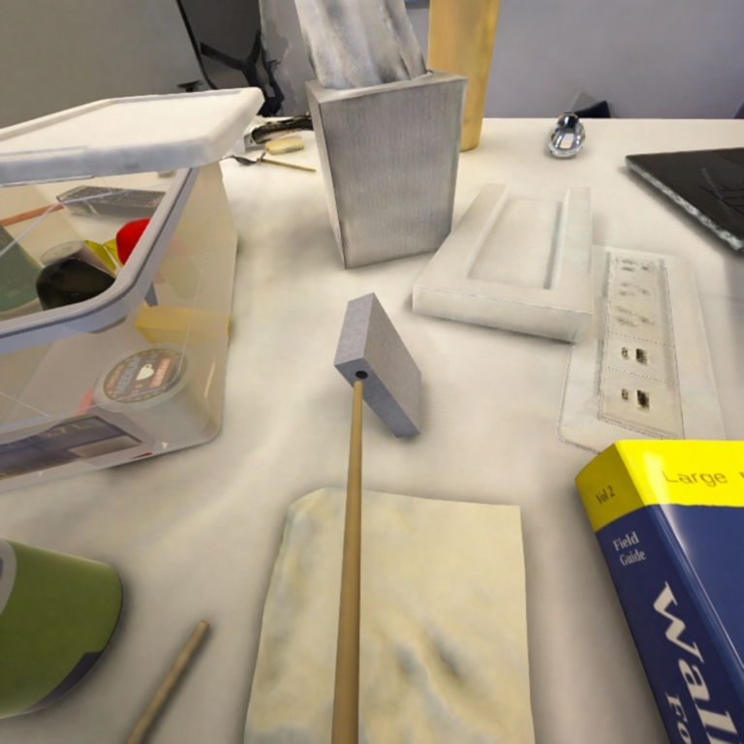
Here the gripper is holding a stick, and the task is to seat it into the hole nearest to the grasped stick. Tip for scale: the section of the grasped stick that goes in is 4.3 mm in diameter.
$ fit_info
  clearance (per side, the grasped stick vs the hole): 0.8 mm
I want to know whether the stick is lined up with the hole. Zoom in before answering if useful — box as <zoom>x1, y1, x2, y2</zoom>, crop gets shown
<zoom>310, 340, 410, 440</zoom>
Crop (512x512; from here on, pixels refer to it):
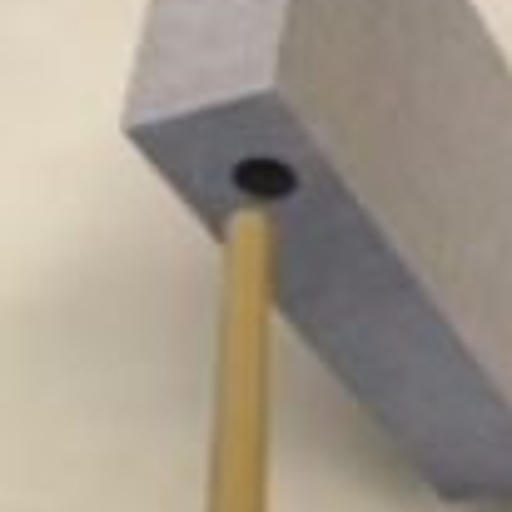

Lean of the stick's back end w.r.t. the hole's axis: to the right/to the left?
right

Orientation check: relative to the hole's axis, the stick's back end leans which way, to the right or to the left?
right

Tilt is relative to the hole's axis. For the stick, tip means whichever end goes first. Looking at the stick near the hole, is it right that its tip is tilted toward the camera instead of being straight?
No

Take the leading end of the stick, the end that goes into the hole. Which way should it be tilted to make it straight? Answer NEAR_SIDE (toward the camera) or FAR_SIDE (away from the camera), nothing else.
NEAR_SIDE

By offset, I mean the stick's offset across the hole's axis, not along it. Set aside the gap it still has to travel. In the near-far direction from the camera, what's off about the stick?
It's too near the camera.

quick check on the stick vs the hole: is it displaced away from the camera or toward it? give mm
toward the camera, 3.2 mm

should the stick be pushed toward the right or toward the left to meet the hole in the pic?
toward the right

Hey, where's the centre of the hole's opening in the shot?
[265, 178]

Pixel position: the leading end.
[247, 223]

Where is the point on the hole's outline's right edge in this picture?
[297, 184]

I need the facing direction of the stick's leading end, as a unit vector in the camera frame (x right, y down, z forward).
[-0.01, -0.66, 0.75]

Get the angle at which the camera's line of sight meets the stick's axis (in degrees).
43.4

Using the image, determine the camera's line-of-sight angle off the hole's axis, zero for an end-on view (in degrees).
51.4

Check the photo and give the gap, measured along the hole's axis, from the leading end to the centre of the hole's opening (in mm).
7.7

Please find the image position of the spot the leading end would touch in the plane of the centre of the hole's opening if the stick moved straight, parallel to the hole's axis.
[258, 154]

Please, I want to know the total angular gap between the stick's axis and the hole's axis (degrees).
11.1
